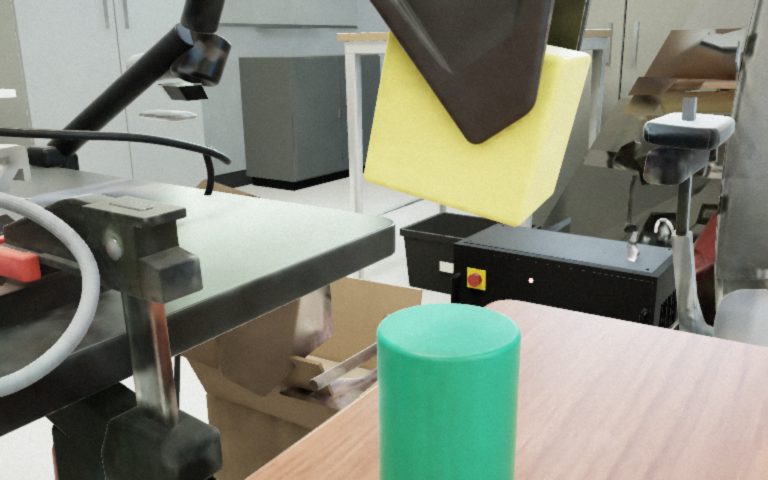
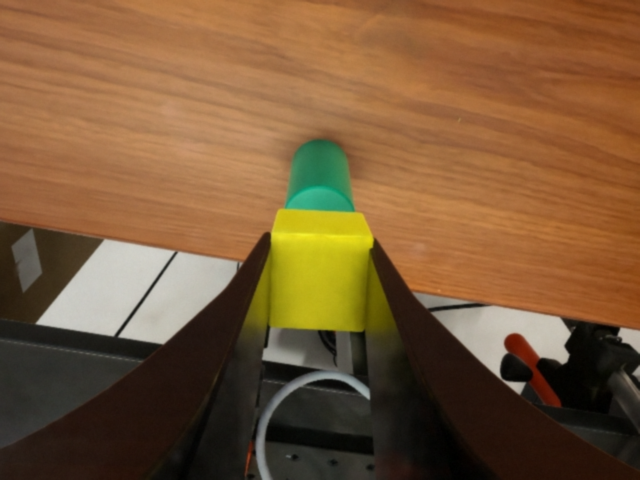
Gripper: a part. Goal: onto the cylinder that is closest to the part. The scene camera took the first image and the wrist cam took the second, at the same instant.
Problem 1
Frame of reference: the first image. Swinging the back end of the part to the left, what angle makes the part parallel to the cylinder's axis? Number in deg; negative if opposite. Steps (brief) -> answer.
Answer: Leading end at (462, 189)
10 mm back along its center line: (473, 139)
If it were straight, that would be at (463, 137)
The difference has a component of 10.6 px to the right
At about 5.34 px/mm, that's 10.6 / 5.34 = 2.0 mm
Its back end leans asin(2.0 / 10) = 12° that way, so its leading end points to the left
So: 12
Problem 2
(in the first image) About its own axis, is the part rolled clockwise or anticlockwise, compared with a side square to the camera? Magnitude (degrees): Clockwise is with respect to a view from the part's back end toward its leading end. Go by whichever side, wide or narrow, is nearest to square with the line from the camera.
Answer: clockwise, 16 degrees
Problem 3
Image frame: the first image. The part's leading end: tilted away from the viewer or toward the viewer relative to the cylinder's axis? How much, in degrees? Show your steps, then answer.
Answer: If it were straight, the part would be seen about 79° from end-on
It's seen about 75° from end-on
Its back end leans 79 - 75 = 4° toward the viewer, so its leading end points away from the viewer
So: away, 4 degrees
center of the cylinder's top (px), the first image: (448, 326)
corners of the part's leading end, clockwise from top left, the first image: (359, 181), (419, 158), (554, 197), (518, 230)
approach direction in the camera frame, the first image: [0.02, 0.96, 0.27]
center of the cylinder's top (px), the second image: (319, 220)
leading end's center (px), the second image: (318, 252)
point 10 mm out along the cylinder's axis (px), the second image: (319, 232)
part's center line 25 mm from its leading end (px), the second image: (318, 280)
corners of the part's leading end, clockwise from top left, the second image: (277, 207), (363, 212), (355, 294), (275, 290)
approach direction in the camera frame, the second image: [0.01, -0.50, 0.87]
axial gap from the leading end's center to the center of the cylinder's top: 28.7 mm
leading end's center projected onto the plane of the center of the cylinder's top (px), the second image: (318, 214)
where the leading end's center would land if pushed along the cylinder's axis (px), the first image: (460, 327)
